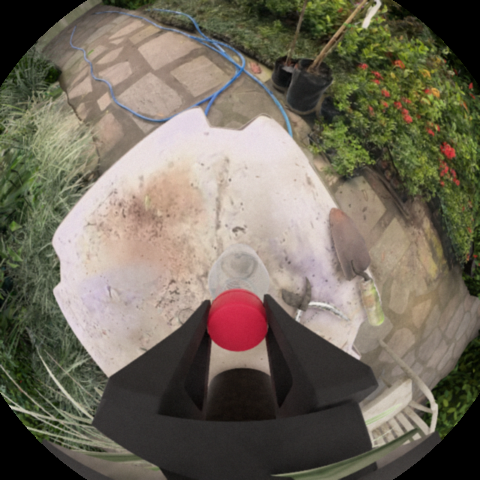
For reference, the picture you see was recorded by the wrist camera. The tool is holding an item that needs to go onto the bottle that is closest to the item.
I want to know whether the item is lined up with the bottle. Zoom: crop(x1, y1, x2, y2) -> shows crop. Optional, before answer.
crop(200, 240, 300, 340)
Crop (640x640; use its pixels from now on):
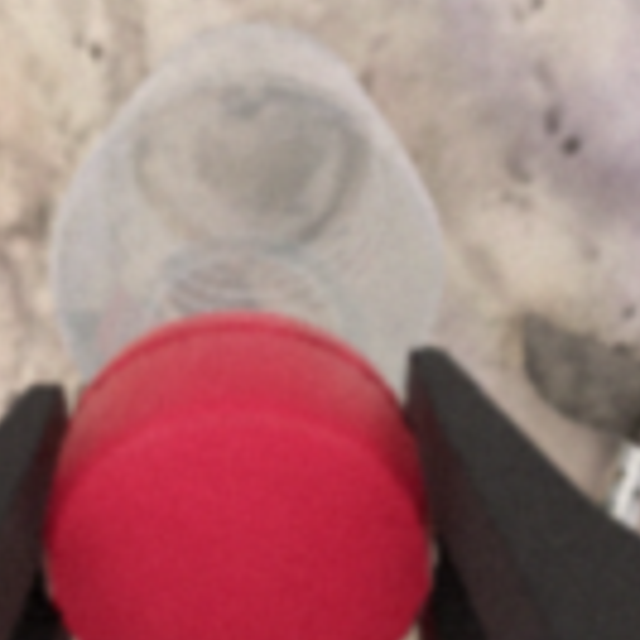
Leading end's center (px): [239, 469]
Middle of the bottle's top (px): [241, 403]
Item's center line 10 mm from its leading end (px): [239, 526]
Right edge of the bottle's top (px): [351, 406]
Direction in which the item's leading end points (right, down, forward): [-0.01, -0.13, 0.99]
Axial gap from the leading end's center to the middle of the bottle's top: 30 mm
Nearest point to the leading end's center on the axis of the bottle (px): [236, 520]
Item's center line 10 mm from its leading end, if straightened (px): [237, 517]
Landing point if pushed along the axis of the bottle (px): [243, 360]
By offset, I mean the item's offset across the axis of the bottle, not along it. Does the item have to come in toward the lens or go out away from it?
out
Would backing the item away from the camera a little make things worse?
No
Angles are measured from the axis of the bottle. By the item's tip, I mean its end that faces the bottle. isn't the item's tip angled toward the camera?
yes
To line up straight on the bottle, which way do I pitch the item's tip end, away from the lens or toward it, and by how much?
Away from the lens, 4.8°
